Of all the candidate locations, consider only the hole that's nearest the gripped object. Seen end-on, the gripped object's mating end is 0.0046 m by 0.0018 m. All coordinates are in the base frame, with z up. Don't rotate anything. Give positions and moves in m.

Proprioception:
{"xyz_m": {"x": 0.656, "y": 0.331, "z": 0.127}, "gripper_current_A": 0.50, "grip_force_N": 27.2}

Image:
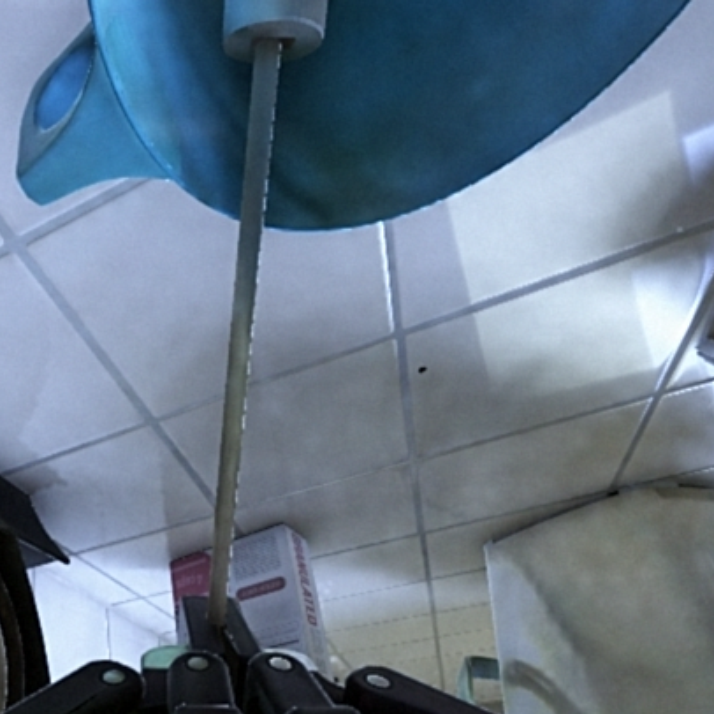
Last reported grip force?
27.2 N
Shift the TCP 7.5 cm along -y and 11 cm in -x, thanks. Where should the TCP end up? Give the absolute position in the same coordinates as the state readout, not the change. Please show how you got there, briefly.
Now at {"x": 0.656, "y": 0.331, "z": 0.127}
Move by {"x": -0.110, "y": -0.075, "z": 0.000}
x: 0.656 - 0.110 = 0.546
y: 0.331 - 0.075 = 0.256
z: 0.127 + 0.000 = 0.127
Final answer: {"x": 0.546, "y": 0.256, "z": 0.127}
